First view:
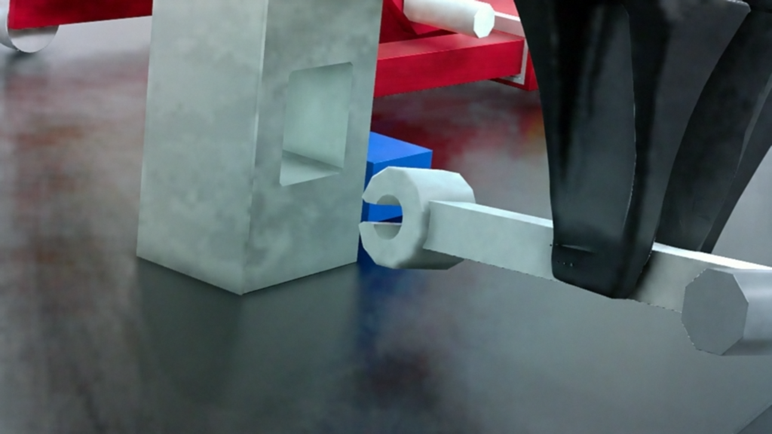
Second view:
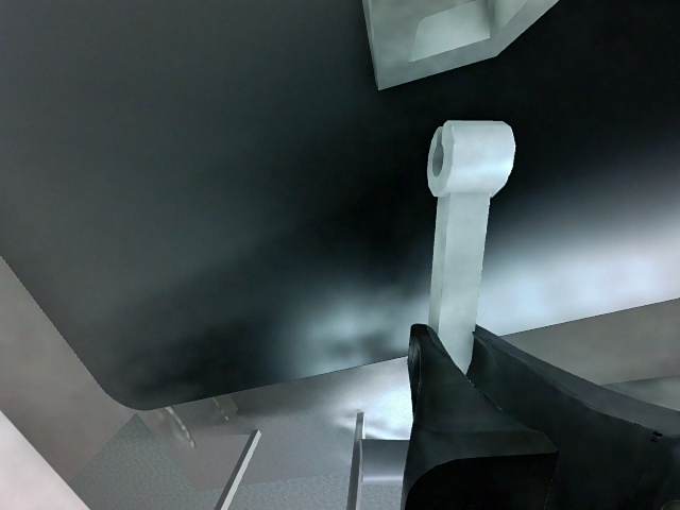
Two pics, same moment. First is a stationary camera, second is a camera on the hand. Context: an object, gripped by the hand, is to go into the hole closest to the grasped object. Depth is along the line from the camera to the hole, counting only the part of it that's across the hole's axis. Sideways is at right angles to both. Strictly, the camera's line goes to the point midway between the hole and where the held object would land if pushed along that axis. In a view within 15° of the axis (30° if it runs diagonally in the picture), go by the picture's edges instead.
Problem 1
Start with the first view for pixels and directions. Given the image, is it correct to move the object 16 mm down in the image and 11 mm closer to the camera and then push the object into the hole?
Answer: Not yet. That move goes the wrong way. Tilt the object's back end 3° down in the image and 14° farther from the camera, pivoting on its leading end. Turn it 9° counterclockwise, as seen from its back end. Move the object 16 mm up in the image and 11 mm closer to the camera. Then slide it straight in.
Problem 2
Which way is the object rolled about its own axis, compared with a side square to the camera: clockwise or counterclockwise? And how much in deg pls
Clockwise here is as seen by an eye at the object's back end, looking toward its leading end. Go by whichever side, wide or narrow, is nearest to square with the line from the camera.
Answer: 8° counterclockwise
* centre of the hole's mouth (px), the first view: (316, 123)
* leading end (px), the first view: (387, 211)
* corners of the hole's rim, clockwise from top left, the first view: (289, 71), (353, 61), (342, 172), (279, 187)
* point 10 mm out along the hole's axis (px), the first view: (346, 132)
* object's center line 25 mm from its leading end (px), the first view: (451, 226)
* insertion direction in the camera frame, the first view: [-0.78, -0.25, 0.58]
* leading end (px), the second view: (469, 124)
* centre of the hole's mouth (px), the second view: (463, 29)
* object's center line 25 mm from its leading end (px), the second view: (462, 198)
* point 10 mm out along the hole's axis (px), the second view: (466, 72)
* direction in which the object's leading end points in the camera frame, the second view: [0.01, -0.98, -0.20]
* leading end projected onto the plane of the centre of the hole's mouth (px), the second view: (463, 49)
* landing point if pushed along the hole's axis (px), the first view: (322, 190)
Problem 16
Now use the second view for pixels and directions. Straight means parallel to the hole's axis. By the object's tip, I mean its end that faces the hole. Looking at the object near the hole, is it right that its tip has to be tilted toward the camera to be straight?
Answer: Yes
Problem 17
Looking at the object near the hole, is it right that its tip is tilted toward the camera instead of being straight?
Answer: No
